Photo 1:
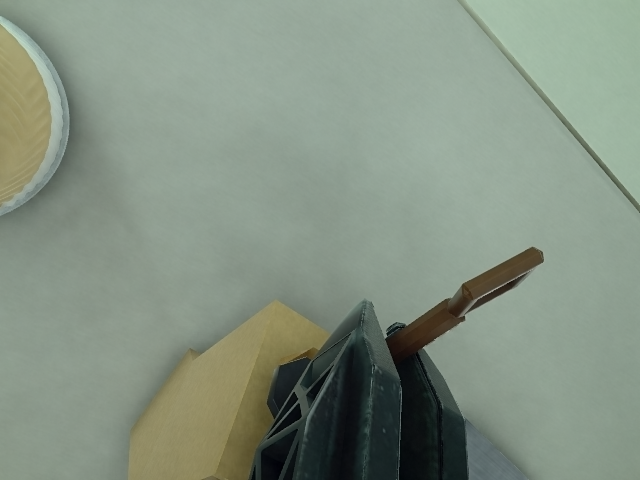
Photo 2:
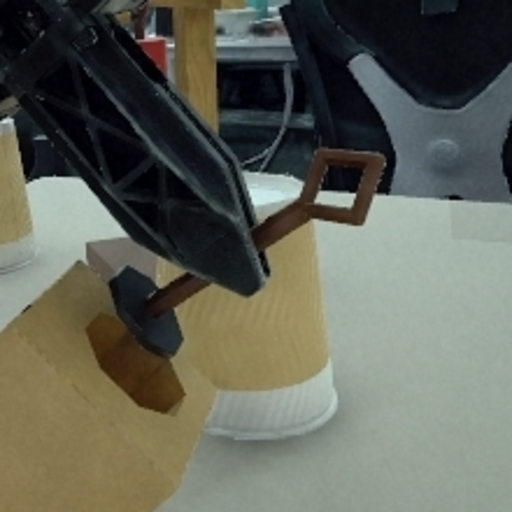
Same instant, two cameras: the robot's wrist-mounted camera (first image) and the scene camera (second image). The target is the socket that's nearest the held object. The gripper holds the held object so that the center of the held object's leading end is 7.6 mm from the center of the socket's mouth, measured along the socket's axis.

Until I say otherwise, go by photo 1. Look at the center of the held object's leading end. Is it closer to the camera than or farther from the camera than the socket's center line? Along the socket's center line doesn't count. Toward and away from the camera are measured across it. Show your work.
Photo 1: leading end at (308, 408), socket at (318, 404)
Photo 2: leading end at (142, 314), socket at (136, 362)
Let g be the gap along the axis, d the offset away from photo 1's camera, and s the offset downward in photo 1
s ≈ 0.1 mm
In photo 1 it looks -2.7 mm out along the axis: 0.62 g + 0.78 d = -2.7
In photo 2 it looks 9.4 mm out along the axis: 0.89 g - 0.29 d - 0.36 s = 9.4
Solving: g = 7.5 mm, d = -9.4 mm
Final answer: closer
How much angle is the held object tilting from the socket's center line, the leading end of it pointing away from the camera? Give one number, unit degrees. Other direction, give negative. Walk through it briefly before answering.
Leading end at (308, 408)
50 mm back along its center line: (460, 306)
If it were straight, that would be at (458, 341)
The difference has a component of 21.2 px farther from the camera
At about 3.05 px/mm, that's 21.2 / 3.05 = 7.0 mm
Its rear end leans asin(7.0 / 50) = 8° that way, so its leading end points closer to the camera
Final answer: -8
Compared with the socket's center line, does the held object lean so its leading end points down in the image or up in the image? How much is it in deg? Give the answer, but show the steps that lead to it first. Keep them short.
Leading end at (308, 408)
50 mm back along its center line: (460, 306)
If it were straight, that would be at (458, 341)
The difference has a component of 32.2 px up in the image
At about 5.32 px/mm, that's 32.2 / 5.32 = 6.1 mm
Its rear end leans asin(6.1 / 50) = 7° that way, so its leading end points down in the image
Final answer: down, 7°
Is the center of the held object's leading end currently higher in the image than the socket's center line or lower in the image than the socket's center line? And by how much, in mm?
lower, 0.1 mm
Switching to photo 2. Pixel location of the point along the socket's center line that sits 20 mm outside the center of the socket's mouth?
(189, 310)
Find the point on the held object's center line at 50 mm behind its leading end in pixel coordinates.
(309, 205)
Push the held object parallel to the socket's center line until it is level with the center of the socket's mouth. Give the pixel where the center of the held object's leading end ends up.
(123, 333)
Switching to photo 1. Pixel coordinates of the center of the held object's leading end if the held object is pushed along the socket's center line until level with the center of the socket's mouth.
(292, 416)
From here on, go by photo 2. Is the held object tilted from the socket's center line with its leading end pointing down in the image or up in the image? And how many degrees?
up, 11°
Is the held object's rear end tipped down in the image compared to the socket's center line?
yes
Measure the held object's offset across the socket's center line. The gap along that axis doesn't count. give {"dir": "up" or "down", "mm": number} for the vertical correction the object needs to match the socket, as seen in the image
{"dir": "down", "mm": 7.3}
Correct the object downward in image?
Yes
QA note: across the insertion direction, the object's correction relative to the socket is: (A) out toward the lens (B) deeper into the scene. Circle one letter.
A
